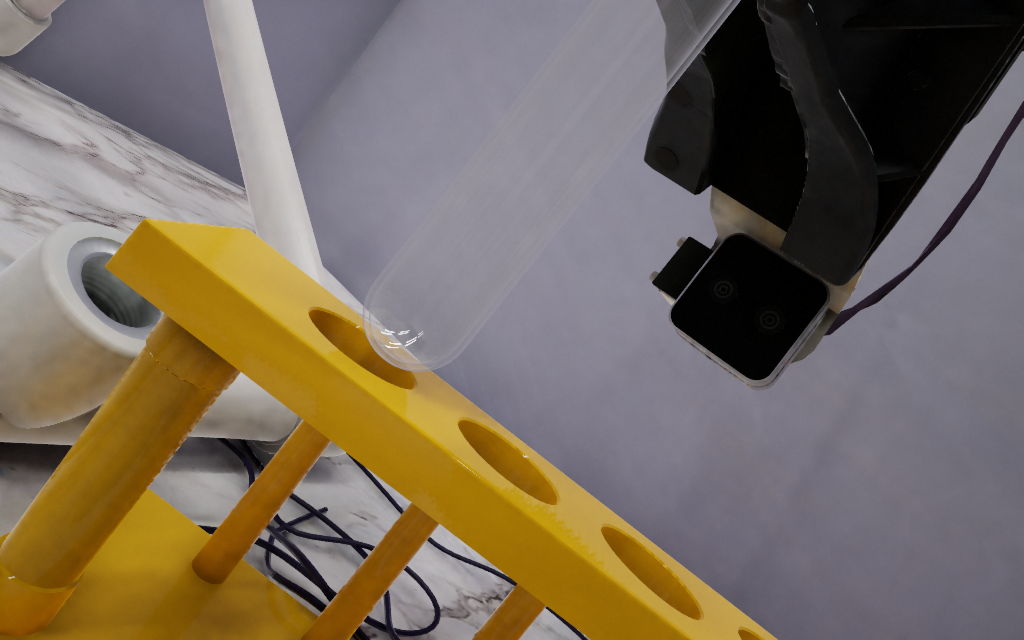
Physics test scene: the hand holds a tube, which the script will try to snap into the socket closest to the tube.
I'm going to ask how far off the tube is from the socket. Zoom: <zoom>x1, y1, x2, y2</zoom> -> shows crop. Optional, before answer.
<zoom>210, 110, 620, 520</zoom>
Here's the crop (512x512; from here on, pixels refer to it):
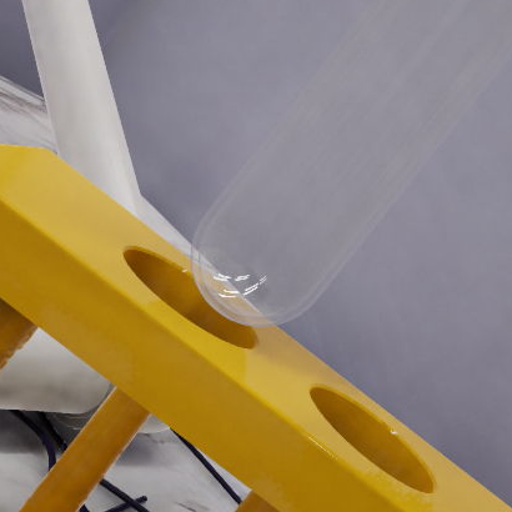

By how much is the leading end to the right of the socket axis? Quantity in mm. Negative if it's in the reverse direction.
4.1

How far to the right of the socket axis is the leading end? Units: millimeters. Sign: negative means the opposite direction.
4.1

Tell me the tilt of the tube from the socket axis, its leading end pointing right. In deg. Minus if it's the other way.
0

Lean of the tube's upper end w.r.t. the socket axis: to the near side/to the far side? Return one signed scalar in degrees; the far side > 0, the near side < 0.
0
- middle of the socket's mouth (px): [192, 296]
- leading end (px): [219, 311]
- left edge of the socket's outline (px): [127, 248]
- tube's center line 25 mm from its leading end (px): [328, 171]
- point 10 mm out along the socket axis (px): [236, 240]
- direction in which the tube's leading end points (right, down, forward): [-0.62, 0.78, 0.07]
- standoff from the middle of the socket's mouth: 0.4 mm
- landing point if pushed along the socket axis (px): [217, 313]
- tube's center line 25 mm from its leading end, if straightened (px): [328, 170]
